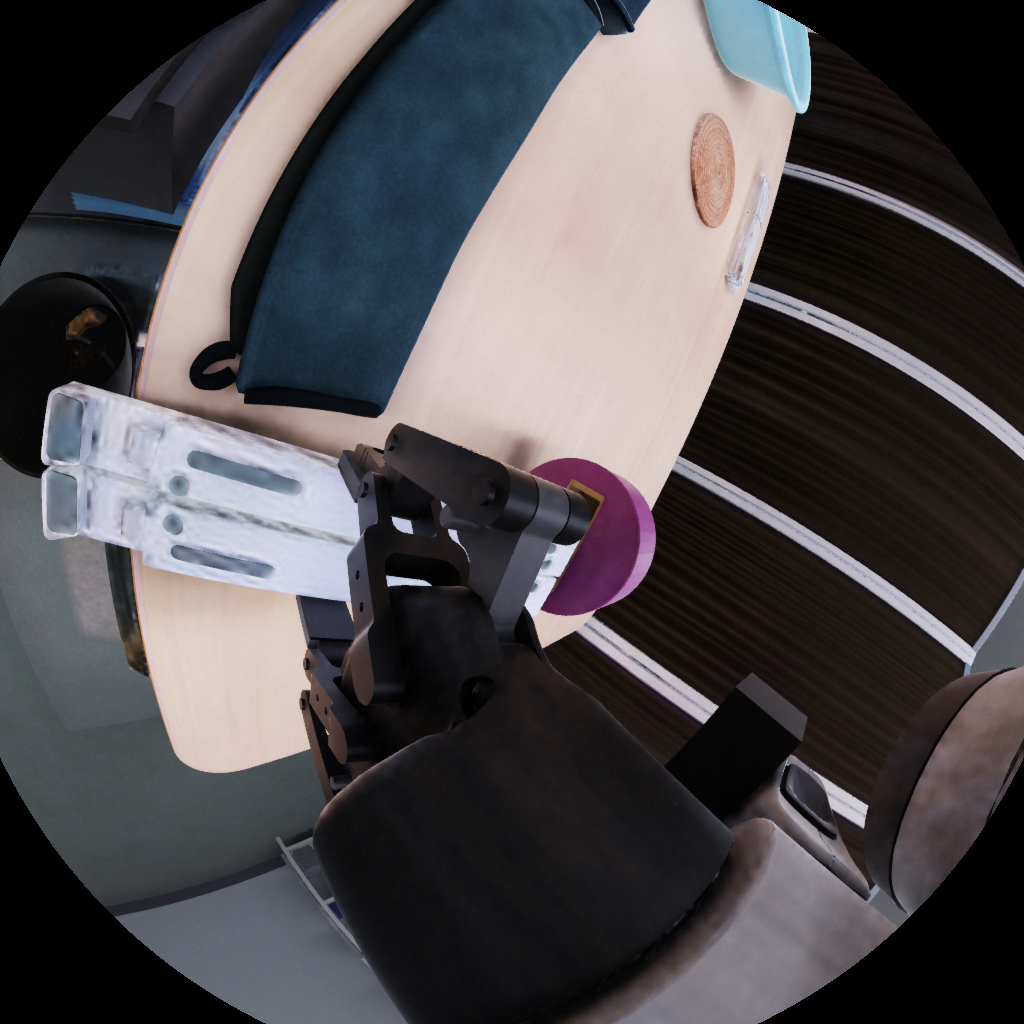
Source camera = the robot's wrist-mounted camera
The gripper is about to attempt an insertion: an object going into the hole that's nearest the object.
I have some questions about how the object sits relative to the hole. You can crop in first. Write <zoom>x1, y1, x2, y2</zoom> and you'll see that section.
<zoom>140, 300, 680, 840</zoom>
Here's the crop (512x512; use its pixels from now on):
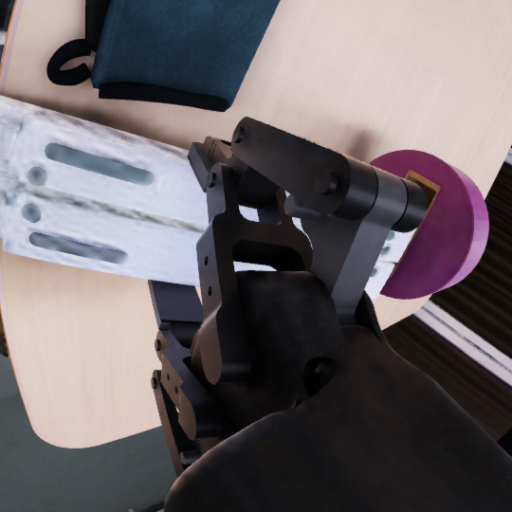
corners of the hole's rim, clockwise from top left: (408, 175), (437, 191), (392, 272), (366, 253)
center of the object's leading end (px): (388, 257)
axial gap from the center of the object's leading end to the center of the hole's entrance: 11.0 mm
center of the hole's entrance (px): (400, 224)

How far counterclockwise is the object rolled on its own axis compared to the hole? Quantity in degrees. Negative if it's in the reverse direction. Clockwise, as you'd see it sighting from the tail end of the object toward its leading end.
-0.8
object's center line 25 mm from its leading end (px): (362, 253)

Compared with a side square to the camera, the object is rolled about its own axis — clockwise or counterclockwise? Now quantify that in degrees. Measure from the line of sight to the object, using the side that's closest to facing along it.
26.7° clockwise
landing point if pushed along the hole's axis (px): (395, 256)

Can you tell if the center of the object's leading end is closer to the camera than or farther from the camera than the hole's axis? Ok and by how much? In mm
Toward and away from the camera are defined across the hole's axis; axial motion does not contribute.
4.6 mm farther

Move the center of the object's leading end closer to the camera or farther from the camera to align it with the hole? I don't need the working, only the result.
closer

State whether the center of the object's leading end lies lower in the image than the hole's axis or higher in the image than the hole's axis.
lower
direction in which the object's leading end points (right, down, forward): [0.72, 0.21, 0.66]

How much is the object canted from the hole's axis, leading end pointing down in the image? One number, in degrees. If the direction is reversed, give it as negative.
+8.7
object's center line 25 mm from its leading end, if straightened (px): (369, 259)

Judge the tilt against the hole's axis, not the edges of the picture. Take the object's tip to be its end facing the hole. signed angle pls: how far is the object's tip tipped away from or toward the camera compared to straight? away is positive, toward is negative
-13.2°

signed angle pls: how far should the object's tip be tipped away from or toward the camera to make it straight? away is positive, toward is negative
+13.2°
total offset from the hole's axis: 23.5 mm
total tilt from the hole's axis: 15.7°
